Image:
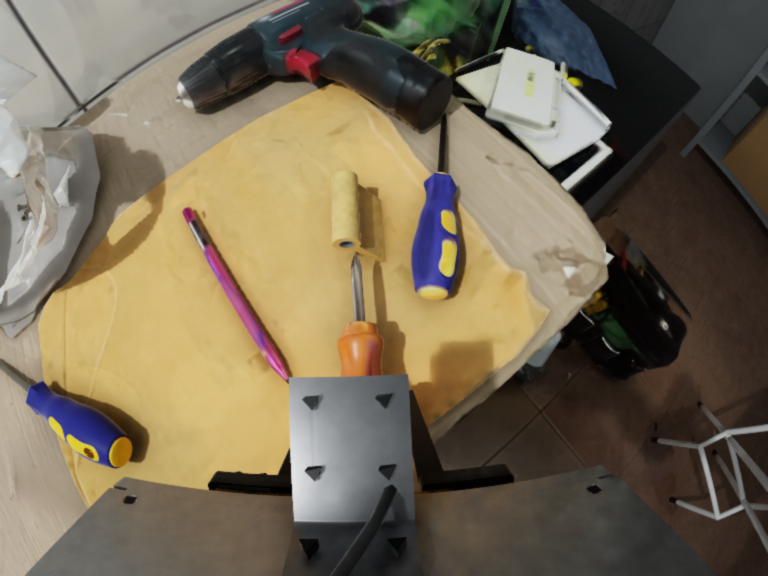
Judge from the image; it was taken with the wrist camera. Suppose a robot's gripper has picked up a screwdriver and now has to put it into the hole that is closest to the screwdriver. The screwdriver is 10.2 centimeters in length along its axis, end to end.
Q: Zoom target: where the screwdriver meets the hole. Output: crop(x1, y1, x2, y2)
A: crop(300, 210, 400, 310)
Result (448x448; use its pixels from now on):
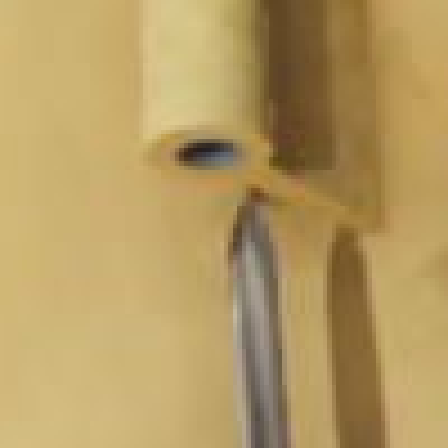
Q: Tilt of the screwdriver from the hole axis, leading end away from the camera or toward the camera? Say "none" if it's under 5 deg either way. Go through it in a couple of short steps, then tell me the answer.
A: If it were straight, the screwdriver would be seen about 65° from end-on
It's seen about 64° from end-on
Its tail end leans 65 - 64 = 1° toward the camera, so its leading end points away from the camera
Final answer: none
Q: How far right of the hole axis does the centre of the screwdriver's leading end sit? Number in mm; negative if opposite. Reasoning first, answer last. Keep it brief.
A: Leading end at (249, 197), hole at (208, 154)
Gap along the axis ≈ 5.9 mm
Pushed straight in, it lands at (247, 153)
Its miss has a component of 38.7 px right
Scale that way ≈ 8.22 px/mm
Offset = 38.7 / 8.22 = 4.7 mm
Final answer: 4.7
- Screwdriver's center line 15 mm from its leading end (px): (254, 313)
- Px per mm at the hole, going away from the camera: 3.7
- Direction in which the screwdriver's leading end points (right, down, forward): [-0.06, -0.94, 0.35]
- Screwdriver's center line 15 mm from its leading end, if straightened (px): (255, 313)
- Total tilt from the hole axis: 1 deg
